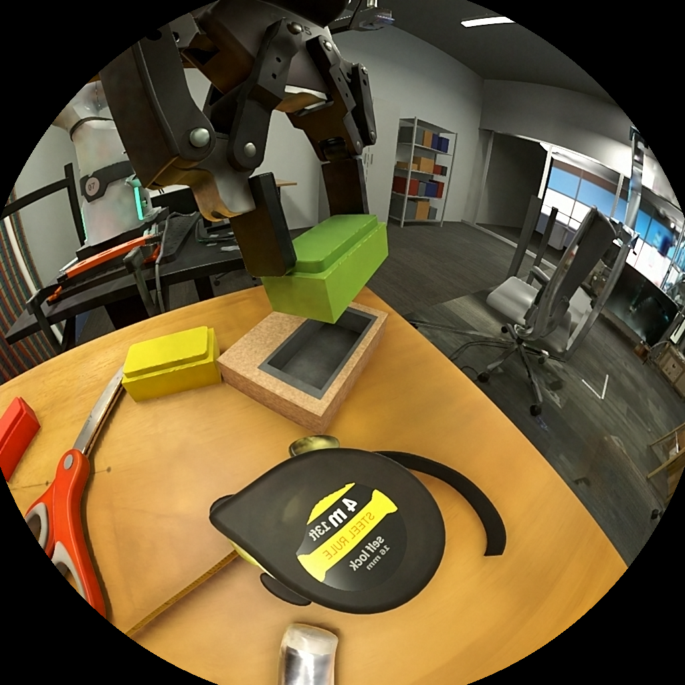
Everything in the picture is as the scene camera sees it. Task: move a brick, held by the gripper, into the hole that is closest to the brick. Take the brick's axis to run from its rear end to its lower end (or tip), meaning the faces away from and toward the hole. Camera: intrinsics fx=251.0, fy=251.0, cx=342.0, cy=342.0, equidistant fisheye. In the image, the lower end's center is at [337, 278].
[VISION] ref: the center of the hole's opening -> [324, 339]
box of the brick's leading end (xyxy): [272, 251, 388, 323]
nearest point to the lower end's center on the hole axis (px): [325, 278]
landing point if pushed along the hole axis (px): [334, 339]

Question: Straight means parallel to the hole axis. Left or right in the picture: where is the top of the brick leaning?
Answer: Left

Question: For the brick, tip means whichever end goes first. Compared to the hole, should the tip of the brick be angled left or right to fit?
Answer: Left.
